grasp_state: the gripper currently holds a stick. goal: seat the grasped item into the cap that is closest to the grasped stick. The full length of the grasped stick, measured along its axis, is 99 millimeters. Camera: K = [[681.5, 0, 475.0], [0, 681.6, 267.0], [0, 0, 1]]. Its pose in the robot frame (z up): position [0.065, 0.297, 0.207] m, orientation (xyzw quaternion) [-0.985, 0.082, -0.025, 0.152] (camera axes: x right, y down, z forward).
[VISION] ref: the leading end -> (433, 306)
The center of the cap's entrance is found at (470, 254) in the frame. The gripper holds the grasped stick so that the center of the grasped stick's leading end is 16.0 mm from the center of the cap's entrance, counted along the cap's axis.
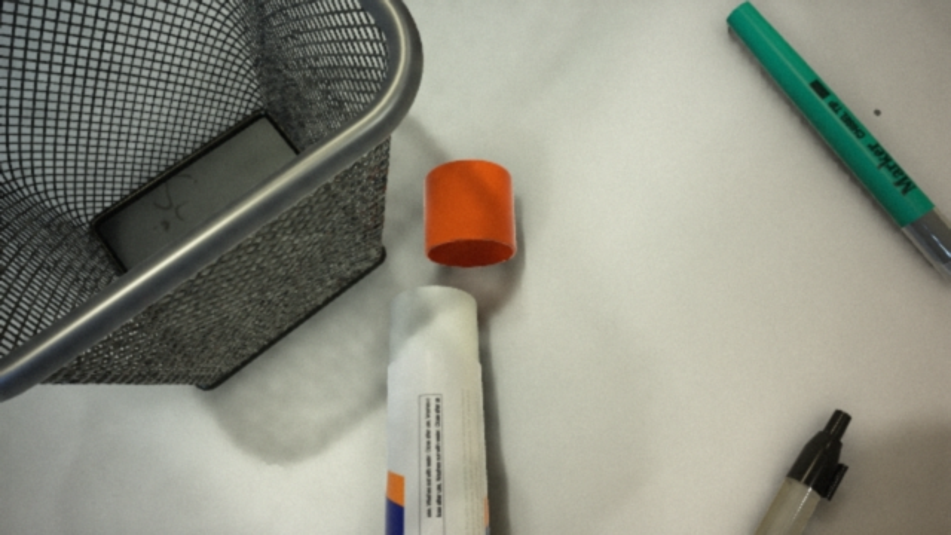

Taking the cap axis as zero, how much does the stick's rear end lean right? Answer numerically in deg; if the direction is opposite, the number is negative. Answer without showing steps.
0
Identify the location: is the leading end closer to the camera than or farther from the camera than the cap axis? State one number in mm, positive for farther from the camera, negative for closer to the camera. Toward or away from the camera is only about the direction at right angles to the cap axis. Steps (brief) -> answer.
Leading end at (433, 306), cap at (470, 254)
Gap along the axis ≈ 16.0 mm
Pushed straight in, it lands at (432, 253)
Its miss has a component of 1.1 px closer to the camera
Scale that way ≈ 1.07 px/mm
Offset = 1.1 / 1.07 = 1.0 mm
Final answer: -1.0
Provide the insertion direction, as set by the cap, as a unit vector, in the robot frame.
[0.14, 0.99, 0.00]
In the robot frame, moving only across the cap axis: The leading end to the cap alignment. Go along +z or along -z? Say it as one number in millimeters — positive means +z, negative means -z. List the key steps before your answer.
Move right ≈ 11.3 mm, along [0.99, -0.14, 0.00]
Move farther from the camera ≈ 1.1 mm, along [0.00, 0.00, -1.00]
z: 11.3 × 0.0 + 1.1 × -1.0 = -1.1 mm
Final answer: -1.1
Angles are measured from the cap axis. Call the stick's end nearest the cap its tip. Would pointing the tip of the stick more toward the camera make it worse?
No
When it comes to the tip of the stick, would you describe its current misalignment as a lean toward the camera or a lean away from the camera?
Away
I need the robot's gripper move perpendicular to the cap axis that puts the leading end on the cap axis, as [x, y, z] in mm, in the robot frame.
[11.2, -1.5, -1.1]
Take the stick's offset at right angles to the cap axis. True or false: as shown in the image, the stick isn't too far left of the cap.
False
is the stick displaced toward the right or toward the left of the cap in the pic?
toward the left
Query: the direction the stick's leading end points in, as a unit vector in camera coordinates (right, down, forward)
[-0.04, -0.87, 0.49]
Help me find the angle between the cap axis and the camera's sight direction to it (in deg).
72
